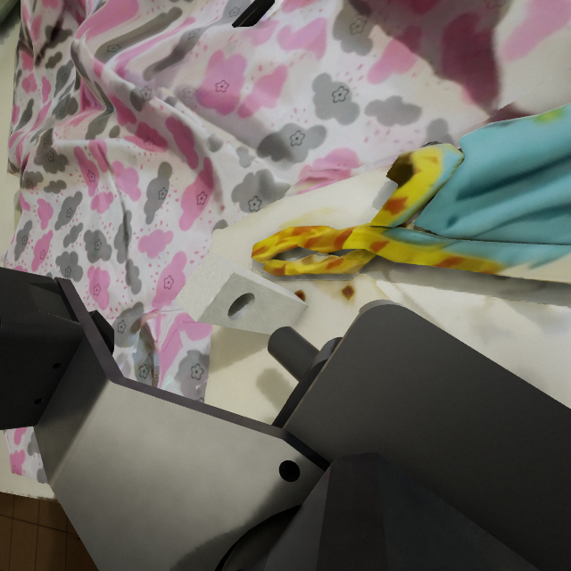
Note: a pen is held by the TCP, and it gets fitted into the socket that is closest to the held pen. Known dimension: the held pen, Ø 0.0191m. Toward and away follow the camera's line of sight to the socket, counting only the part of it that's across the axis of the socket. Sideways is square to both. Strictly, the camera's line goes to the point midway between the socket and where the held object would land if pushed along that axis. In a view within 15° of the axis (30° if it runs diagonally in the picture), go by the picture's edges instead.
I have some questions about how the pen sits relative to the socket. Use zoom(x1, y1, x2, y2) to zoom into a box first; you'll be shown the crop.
zoom(200, 270, 340, 410)
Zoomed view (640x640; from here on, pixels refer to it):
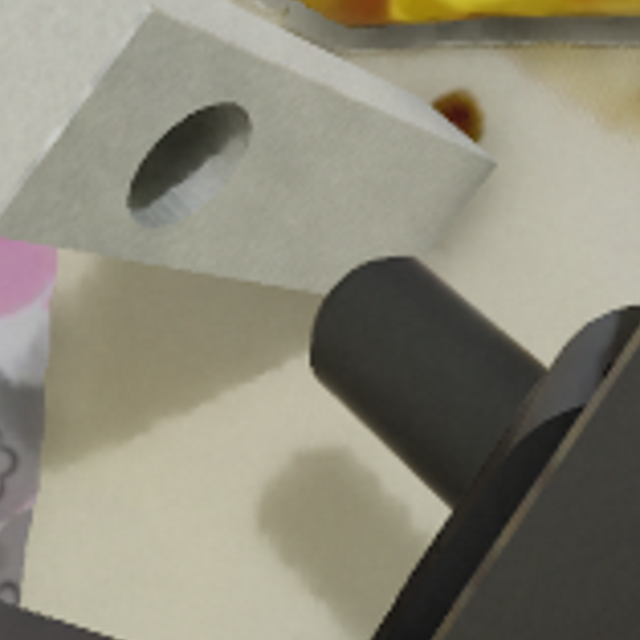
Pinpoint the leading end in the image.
(354,305)
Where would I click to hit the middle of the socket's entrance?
(191,166)
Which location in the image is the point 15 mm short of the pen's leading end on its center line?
(437,381)
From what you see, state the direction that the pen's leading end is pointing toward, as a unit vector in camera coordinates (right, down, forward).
[-0.67, -0.50, 0.56]
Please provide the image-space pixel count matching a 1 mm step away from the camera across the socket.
3.9
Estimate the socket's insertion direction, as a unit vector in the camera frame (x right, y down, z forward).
[-0.68, -0.57, 0.46]
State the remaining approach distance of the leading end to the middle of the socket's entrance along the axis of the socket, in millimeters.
31 mm
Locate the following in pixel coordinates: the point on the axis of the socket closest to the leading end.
(346,315)
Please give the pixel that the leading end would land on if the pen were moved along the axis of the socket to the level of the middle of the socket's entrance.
(198,156)
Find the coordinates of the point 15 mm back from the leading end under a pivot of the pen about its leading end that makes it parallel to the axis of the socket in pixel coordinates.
(439,387)
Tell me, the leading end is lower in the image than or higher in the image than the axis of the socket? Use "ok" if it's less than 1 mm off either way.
higher
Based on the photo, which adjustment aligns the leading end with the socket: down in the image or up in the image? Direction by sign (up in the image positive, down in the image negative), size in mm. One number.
-2
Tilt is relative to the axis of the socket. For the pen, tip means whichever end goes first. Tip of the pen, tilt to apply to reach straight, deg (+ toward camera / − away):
7°
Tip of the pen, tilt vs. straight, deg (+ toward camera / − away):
-7°
